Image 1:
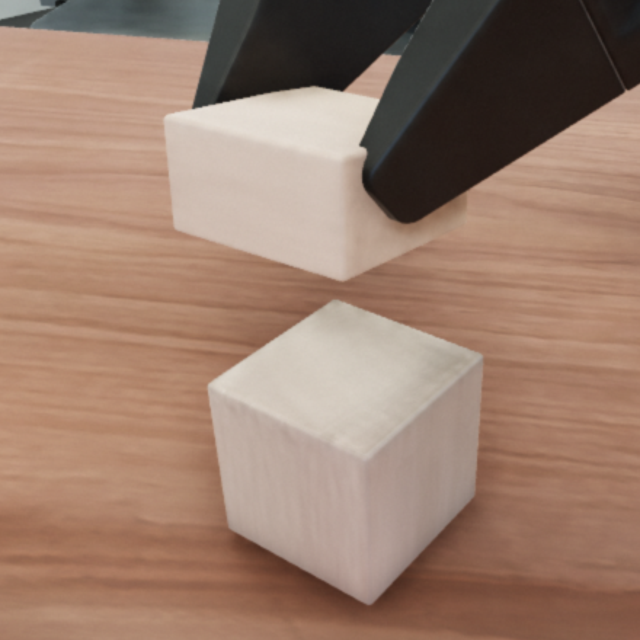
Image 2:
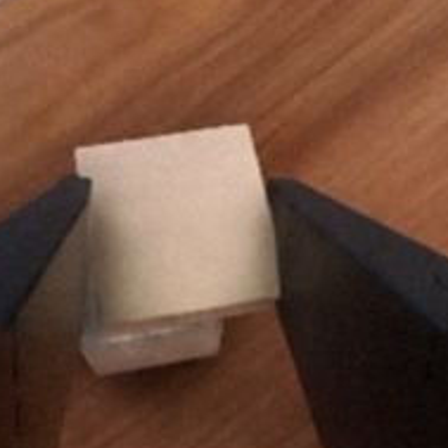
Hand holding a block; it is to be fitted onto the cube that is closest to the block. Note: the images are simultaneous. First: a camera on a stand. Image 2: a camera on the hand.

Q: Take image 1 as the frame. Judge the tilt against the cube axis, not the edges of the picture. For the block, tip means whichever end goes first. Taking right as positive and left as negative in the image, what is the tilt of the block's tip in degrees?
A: -2°
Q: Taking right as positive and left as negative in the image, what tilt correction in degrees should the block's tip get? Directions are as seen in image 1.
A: 2°
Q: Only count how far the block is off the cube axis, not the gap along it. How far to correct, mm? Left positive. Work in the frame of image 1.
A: -2.3 mm
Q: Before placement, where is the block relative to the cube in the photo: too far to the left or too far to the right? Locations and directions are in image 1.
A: It's too far to the left.
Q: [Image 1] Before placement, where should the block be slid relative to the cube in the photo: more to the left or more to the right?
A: It should be slid more to the right.
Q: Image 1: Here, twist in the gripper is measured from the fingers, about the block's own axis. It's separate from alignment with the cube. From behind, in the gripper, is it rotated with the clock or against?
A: against
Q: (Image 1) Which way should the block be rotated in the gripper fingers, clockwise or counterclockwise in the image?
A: Clockwise
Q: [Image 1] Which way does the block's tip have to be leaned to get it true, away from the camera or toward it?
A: Away
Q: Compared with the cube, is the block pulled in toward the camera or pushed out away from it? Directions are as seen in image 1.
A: Pushed out
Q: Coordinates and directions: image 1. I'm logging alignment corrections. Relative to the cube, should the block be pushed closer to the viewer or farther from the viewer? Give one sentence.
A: It should be pushed closer to the viewer.
